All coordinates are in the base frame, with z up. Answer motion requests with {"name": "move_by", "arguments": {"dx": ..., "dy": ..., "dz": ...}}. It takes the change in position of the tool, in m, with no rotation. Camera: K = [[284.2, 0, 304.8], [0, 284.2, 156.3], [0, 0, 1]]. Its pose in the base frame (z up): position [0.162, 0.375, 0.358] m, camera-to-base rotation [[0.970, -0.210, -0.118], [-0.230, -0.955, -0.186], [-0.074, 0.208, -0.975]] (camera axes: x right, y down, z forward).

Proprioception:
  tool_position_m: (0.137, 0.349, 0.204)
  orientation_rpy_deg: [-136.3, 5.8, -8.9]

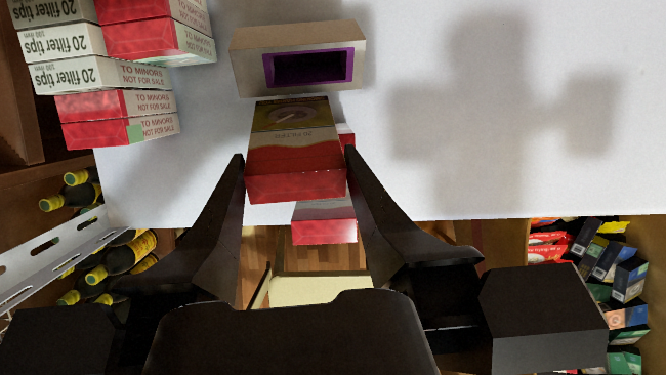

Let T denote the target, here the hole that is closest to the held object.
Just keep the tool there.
{"name": "move_by", "arguments": {"dx": 0.000, "dy": 0.000, "dz": 0.000}}

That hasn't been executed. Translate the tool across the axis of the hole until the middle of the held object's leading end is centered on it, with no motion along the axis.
{"name": "move_by", "arguments": {"dx": 0.020, "dy": 0.022, "dz": 0.014}}

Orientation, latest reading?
[-136.3, 5.8, -8.9]
